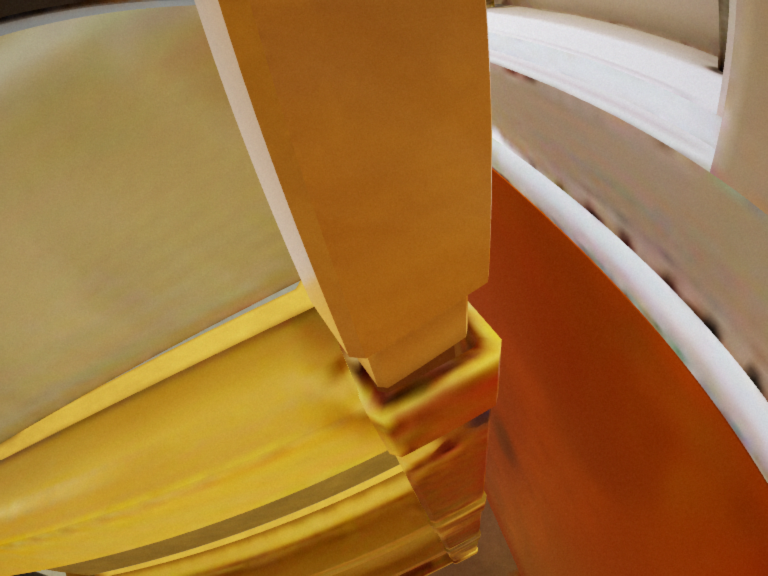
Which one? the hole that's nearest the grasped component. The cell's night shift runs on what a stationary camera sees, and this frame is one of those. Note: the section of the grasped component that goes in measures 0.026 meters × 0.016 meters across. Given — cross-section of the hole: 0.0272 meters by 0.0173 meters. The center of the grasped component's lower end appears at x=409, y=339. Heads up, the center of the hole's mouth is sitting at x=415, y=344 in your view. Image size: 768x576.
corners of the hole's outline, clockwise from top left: x=352, y=345, x=445, y=299, x=482, y=343, x=380, y=397
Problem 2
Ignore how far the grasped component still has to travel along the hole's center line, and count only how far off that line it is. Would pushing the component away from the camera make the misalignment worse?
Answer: Yes
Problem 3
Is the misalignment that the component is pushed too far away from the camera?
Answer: Yes
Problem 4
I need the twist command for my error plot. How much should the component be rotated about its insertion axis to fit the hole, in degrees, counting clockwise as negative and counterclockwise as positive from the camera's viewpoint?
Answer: -7°
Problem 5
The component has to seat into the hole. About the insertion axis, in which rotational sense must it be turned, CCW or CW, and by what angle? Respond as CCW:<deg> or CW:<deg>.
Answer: CW:7
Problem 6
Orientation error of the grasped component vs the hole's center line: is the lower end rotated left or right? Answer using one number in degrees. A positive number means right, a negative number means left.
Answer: -2
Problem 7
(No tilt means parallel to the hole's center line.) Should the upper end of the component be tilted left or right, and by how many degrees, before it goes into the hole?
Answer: Left, 2 degrees
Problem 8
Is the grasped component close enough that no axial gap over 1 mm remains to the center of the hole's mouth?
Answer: yes
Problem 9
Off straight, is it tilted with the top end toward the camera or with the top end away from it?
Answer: Top toward
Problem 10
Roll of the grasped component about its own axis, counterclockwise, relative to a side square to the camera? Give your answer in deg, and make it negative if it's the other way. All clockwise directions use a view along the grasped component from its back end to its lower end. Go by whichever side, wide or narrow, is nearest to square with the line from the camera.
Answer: 26
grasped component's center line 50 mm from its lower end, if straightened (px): x=359, y=151
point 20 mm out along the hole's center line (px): x=402, y=288
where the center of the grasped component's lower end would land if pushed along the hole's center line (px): x=409, y=342
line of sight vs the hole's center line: 37°
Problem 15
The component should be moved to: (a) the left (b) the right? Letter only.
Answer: b
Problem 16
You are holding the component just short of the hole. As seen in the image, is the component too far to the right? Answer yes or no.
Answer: No
